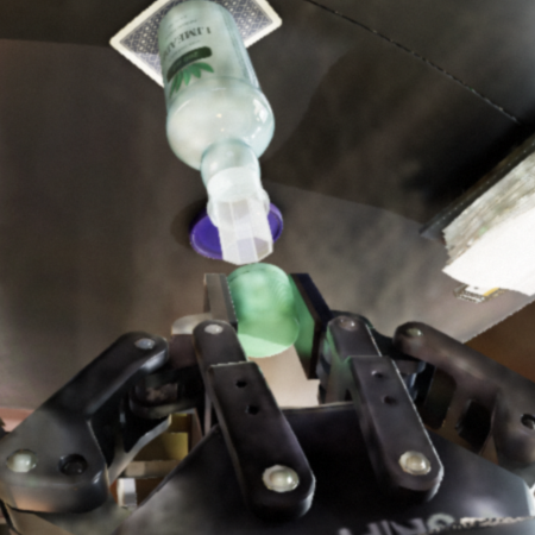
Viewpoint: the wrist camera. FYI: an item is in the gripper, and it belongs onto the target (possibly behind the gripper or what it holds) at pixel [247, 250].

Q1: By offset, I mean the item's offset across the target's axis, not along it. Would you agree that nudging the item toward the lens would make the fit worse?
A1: No

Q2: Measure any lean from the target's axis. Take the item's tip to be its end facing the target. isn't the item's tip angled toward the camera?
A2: no

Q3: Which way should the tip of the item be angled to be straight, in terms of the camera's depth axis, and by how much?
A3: Toward the camera, 18°
